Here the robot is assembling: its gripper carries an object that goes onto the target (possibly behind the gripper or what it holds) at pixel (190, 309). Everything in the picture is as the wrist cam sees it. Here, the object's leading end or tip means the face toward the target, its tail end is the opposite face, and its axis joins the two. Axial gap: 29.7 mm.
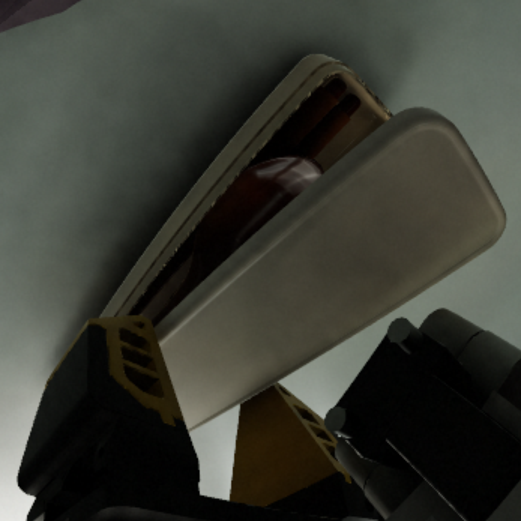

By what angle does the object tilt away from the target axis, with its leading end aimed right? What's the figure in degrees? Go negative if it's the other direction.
+12
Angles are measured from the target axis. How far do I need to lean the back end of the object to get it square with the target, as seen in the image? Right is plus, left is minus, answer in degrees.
12°
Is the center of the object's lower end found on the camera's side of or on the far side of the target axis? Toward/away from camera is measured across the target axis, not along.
Camera's side
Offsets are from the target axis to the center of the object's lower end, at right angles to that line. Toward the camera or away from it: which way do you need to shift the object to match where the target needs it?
Away
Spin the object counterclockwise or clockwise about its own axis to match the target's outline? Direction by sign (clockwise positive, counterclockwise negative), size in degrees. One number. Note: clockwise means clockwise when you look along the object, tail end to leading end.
-1
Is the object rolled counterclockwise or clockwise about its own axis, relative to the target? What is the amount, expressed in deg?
Clockwise, 1°
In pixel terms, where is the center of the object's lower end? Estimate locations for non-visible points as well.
(205, 359)
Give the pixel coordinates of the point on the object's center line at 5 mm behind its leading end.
(205, 370)
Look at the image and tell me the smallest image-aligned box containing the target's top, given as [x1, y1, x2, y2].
[47, 57, 416, 435]
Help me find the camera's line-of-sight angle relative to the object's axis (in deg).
55°
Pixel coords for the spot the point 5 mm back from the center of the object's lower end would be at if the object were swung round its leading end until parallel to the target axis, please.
(208, 370)
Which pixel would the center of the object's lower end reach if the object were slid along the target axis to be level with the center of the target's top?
(190, 306)
